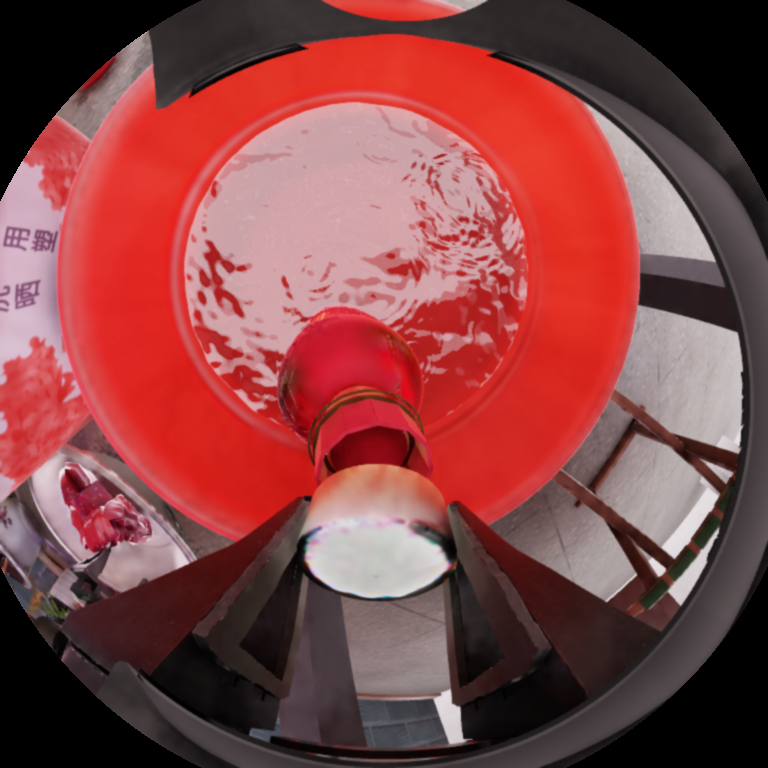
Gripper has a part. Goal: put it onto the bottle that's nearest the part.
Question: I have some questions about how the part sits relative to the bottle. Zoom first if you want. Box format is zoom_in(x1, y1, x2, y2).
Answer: zoom_in(260, 340, 550, 630)
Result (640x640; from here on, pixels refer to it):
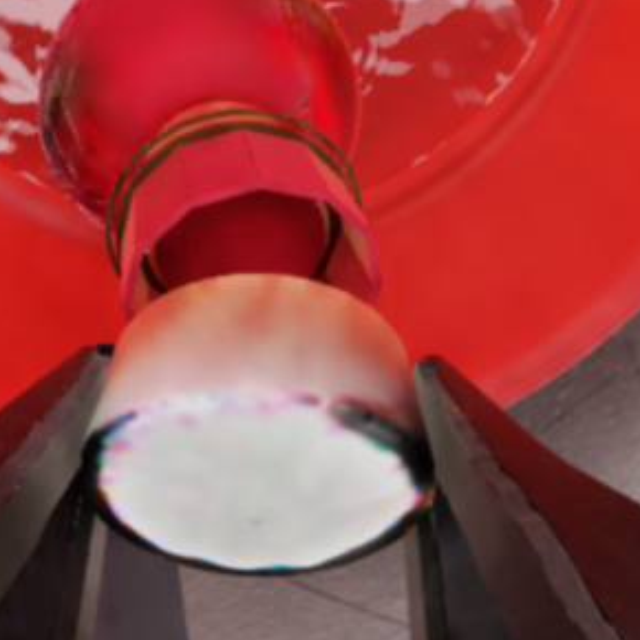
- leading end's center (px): [260, 385]
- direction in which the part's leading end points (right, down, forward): [0.02, -0.37, 0.93]
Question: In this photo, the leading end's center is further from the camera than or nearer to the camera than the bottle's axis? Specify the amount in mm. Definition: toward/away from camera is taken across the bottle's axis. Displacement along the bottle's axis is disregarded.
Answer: further, 12 mm
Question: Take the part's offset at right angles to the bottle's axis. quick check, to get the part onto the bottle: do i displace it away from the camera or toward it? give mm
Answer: toward the camera, 12 mm
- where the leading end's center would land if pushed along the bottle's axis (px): [253, 357]
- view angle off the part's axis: 47°
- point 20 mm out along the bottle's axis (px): [284, 391]
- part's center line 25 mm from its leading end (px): [254, 523]
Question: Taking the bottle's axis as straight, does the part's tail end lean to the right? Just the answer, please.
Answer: no
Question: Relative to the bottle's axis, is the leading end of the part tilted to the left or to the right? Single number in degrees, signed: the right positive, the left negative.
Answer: 12
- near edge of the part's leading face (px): [228, 271]
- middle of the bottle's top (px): [256, 298]
